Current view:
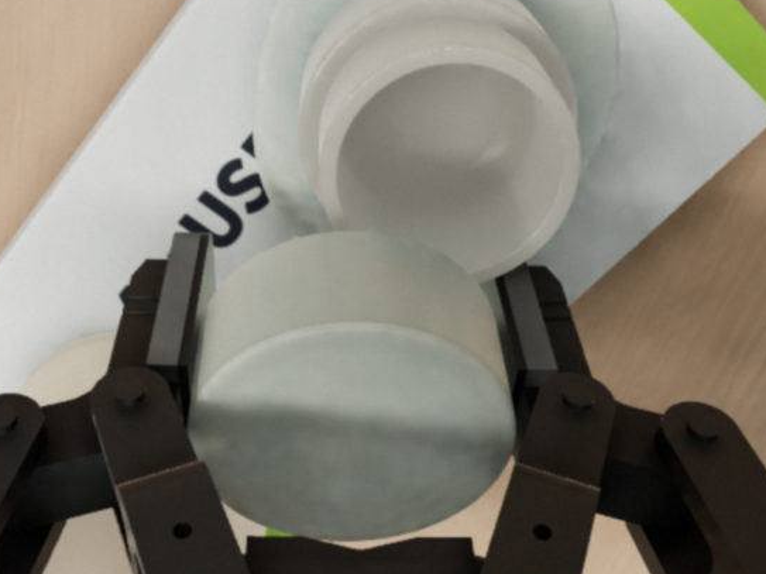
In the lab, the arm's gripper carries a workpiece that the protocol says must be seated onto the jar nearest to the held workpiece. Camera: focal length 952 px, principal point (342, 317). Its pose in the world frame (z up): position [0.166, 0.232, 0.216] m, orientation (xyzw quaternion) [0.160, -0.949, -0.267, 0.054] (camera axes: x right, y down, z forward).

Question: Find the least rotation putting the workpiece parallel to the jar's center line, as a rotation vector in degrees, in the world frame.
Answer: [10, 4, 0]
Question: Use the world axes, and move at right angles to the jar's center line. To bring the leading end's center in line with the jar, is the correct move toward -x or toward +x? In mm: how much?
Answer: 6 mm -x
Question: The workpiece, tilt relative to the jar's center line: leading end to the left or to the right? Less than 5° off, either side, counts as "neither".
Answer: neither
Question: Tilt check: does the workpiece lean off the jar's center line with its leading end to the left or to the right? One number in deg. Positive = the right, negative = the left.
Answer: 1
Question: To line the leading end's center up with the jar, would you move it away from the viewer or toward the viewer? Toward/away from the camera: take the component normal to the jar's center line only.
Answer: Toward
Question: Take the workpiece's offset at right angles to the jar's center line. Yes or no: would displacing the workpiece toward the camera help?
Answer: Yes
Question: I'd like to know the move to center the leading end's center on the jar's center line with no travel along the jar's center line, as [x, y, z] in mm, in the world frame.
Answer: [-5.8, -35.0, 0.0]
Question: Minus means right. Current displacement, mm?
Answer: 22 mm
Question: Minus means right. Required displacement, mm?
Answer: -22 mm
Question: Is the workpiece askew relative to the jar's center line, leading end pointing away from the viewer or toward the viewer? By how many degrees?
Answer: 10° toward
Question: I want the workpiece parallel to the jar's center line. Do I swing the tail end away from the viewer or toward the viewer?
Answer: Toward
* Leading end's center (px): (348, 349)
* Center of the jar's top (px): (449, 176)
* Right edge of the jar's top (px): (582, 156)
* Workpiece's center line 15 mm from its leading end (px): (350, 410)
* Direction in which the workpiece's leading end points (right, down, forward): [-0.02, -0.67, 0.74]
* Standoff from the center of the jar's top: 6 mm
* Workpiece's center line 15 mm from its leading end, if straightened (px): (350, 398)
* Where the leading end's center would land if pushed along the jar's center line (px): (347, 332)
